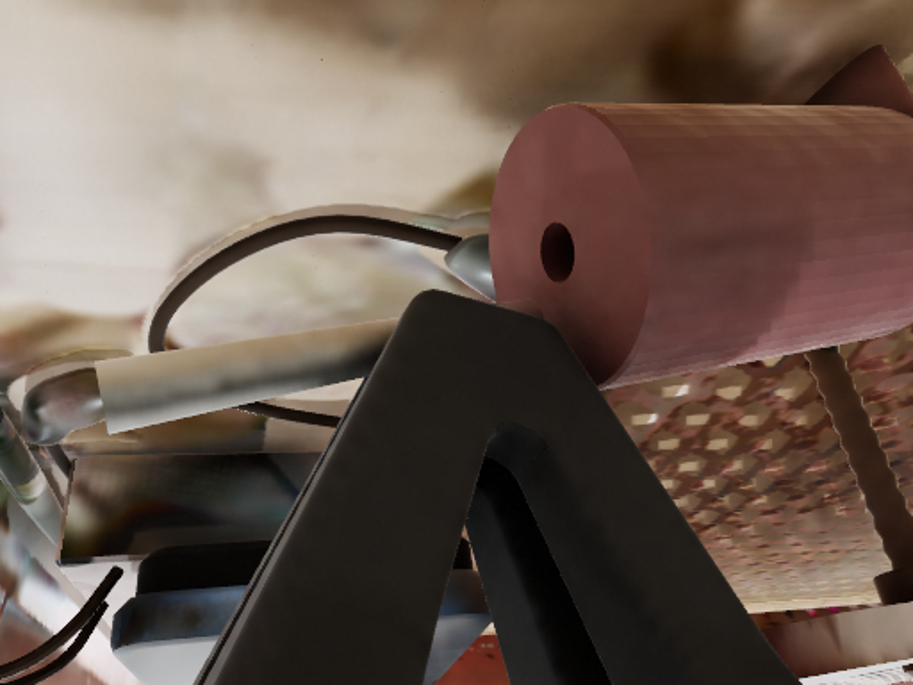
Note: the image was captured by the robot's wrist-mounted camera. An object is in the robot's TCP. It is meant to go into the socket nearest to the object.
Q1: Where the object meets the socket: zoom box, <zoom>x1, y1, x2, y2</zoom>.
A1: <zoom>230, 50, 670, 490</zoom>
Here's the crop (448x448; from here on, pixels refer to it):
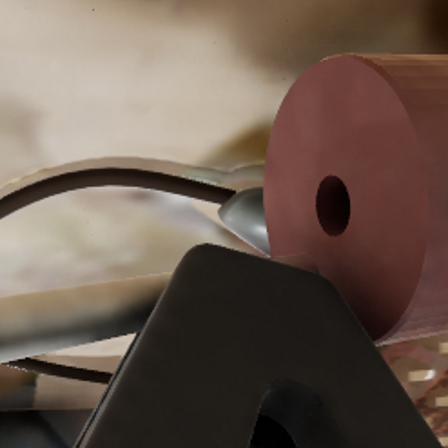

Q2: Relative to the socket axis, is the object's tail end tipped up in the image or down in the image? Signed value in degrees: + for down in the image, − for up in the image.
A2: +2.4

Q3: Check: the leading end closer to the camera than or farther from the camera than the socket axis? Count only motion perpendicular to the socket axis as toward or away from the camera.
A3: Farther

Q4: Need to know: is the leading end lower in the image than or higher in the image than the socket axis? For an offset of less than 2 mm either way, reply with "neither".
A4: Lower
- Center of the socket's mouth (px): (332, 206)
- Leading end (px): (307, 273)
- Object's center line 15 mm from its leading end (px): (167, 299)
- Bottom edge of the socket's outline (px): (335, 236)
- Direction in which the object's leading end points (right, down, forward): [0.89, -0.17, 0.43]
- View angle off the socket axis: 56.2 degrees
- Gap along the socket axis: 0.2 cm
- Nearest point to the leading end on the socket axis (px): (314, 207)
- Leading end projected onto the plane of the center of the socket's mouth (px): (324, 271)
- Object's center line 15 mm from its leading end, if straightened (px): (166, 292)
